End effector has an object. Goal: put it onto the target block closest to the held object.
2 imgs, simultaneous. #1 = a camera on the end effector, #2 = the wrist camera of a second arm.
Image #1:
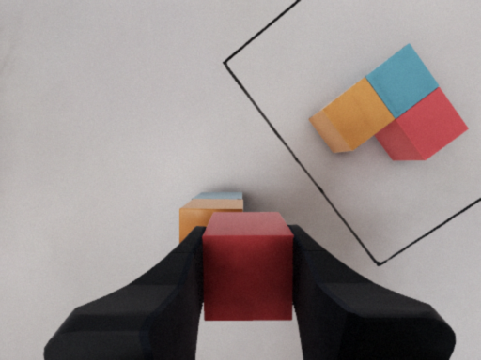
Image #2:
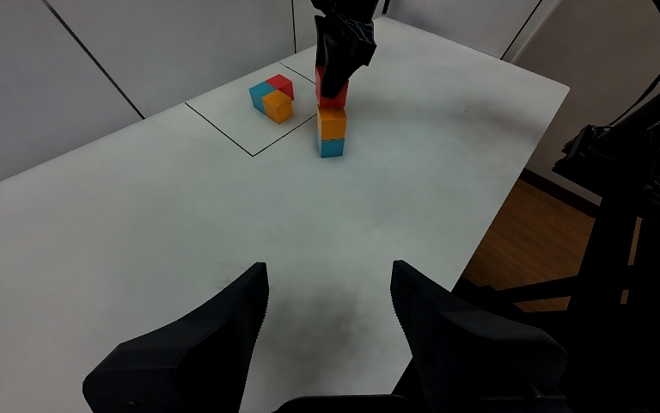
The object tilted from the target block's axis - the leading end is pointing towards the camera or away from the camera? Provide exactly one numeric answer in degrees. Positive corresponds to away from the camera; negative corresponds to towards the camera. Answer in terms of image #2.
-2
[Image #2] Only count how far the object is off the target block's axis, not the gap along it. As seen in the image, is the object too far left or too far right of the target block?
Too far left
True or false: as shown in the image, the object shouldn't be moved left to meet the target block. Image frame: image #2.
True
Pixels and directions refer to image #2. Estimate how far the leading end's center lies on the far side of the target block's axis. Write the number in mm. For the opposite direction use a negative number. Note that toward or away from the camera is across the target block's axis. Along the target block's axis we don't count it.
+21.9
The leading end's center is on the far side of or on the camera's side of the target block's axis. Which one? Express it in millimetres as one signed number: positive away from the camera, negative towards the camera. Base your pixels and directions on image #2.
+21.9
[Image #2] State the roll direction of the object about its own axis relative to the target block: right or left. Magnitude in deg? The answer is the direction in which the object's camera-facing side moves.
Right, 1°
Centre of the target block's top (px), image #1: (210, 240)
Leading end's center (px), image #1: (246, 243)
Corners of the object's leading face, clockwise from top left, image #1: (213, 211), (279, 211), (278, 274), (214, 274)
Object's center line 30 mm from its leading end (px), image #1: (247, 268)
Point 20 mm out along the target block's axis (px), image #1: (205, 252)
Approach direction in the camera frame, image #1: [0.02, -0.08, 1.00]
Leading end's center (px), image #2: (329, 99)
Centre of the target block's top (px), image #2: (331, 110)
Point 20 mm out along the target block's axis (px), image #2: (332, 98)
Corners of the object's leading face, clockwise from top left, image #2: (315, 92), (339, 92), (344, 106), (319, 107)
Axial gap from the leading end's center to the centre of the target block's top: 3.6 mm
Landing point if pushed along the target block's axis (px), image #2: (329, 101)
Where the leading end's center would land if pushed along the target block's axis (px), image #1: (246, 241)
